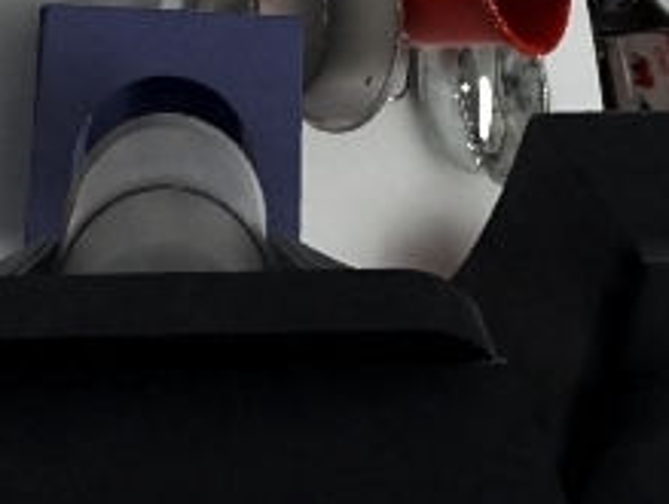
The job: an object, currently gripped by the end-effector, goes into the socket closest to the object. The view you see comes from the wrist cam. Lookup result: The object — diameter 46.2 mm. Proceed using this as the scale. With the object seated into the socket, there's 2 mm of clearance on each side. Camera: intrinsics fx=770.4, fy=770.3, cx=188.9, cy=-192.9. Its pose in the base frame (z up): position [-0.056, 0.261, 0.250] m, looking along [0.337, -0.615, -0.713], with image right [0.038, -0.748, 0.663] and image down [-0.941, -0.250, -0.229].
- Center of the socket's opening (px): [164, 172]
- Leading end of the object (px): [165, 218]
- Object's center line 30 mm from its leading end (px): [164, 262]
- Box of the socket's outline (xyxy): [72, 75, 255, 275]
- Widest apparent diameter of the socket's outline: 200 px
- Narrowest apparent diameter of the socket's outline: 183 px
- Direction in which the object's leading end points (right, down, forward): [-0.03, 0.24, 0.97]

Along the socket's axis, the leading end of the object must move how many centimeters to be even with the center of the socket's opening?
Hard to tell from nearly end-on: roughly 1.4 to 3.8 cm. A look from the side would help.
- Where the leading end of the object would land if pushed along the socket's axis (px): [165, 187]
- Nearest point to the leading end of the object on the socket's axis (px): [164, 201]

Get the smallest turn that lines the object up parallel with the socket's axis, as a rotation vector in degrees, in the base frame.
[0, 1, -1]

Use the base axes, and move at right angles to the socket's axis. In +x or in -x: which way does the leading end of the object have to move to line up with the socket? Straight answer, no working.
+x

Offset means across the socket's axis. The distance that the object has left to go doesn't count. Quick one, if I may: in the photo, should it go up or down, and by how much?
Up, 4 mm

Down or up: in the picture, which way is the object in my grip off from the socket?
down

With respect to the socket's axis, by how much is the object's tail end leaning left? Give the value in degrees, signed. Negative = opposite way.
0.5

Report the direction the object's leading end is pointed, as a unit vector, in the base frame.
[0.11, -0.64, -0.76]

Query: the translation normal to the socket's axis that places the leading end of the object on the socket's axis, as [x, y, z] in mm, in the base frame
[3.7, 0.5, 0.0]
